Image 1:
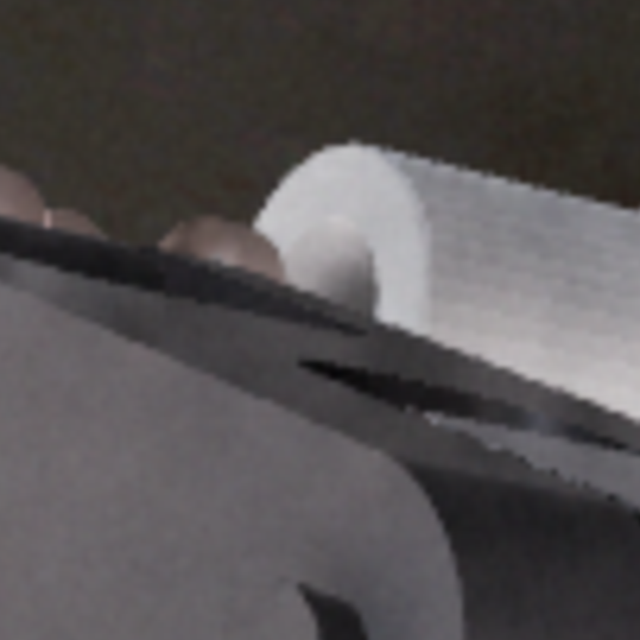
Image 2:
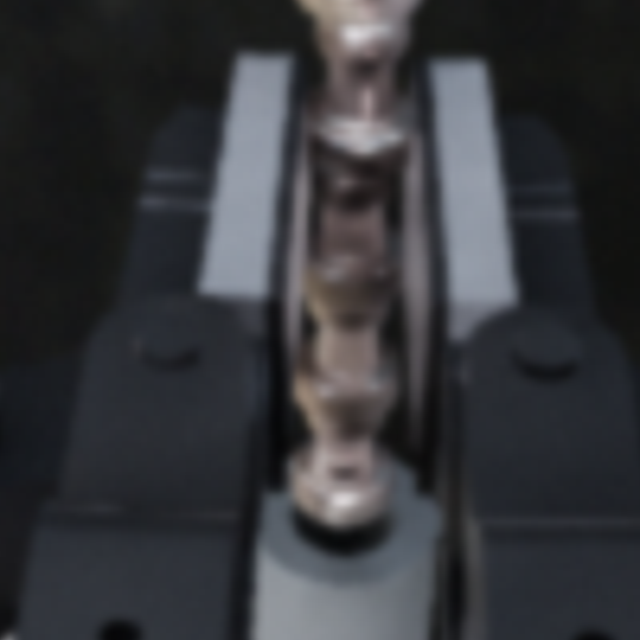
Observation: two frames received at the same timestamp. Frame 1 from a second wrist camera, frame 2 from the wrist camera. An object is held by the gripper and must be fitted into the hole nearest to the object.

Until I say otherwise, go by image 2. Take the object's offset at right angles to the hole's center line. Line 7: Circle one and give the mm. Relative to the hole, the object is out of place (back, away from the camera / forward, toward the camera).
Forward, toward the camera, 2 mm
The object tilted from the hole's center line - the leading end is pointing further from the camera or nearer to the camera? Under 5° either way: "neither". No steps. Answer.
neither
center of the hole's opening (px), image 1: (319, 316)
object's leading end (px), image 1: (247, 324)
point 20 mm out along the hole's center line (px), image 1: (36, 258)
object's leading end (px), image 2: (342, 494)
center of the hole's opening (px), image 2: (344, 515)
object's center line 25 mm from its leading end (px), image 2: (347, 332)
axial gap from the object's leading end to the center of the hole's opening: 6 mm
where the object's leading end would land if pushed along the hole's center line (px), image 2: (341, 526)
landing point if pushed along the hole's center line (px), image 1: (324, 339)
